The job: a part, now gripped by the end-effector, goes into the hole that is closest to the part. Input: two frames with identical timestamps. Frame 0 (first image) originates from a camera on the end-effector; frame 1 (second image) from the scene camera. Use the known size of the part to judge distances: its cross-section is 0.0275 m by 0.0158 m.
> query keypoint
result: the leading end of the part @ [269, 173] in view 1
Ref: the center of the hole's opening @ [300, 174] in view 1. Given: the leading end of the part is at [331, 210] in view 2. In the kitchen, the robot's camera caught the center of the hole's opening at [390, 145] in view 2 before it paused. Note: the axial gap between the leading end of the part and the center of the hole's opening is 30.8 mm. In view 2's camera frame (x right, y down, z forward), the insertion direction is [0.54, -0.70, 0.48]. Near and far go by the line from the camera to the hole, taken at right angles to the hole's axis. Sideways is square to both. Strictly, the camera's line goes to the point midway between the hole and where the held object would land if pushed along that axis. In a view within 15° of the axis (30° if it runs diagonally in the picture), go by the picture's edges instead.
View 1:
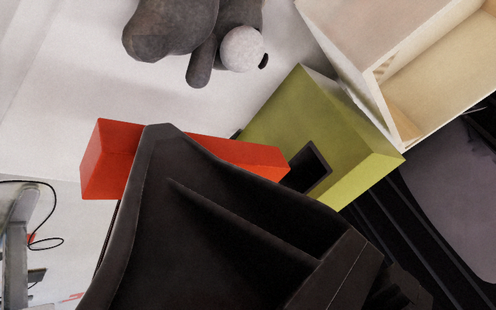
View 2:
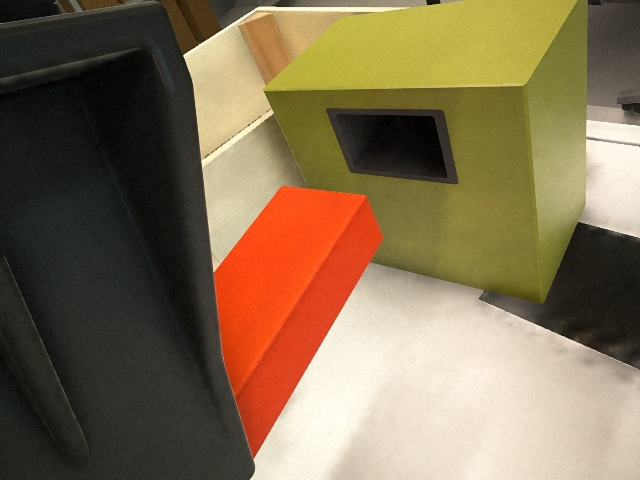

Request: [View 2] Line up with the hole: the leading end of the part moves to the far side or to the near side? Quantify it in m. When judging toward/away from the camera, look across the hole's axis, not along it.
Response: Far side, 0.0003 m

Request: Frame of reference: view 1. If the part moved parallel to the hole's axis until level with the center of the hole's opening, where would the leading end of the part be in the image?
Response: [302, 175]

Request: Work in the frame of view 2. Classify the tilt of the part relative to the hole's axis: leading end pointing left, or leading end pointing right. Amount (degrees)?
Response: Left, 3 deg

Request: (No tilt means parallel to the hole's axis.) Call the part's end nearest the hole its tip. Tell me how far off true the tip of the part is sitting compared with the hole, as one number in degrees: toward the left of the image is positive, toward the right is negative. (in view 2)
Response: 3°

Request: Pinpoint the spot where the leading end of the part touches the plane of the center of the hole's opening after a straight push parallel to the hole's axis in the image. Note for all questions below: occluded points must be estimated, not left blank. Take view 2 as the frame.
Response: [386, 141]

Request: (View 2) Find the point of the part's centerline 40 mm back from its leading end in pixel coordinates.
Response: [247, 334]

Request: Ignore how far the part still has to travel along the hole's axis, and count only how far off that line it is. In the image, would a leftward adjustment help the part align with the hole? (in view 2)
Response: No

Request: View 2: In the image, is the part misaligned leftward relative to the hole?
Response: Yes

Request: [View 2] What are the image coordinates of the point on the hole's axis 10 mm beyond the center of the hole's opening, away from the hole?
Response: [374, 166]

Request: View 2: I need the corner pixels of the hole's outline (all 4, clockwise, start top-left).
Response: [335, 113], [434, 115], [448, 178], [355, 168]

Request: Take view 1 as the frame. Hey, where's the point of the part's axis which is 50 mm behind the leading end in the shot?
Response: [190, 167]

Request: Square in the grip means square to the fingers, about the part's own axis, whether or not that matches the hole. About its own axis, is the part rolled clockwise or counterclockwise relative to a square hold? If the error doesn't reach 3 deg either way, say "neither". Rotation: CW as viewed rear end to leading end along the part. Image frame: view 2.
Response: Clockwise

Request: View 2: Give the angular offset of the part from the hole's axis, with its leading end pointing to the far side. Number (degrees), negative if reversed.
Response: 0

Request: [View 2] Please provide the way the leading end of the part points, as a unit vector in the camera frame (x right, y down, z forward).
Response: [0.49, -0.73, 0.47]
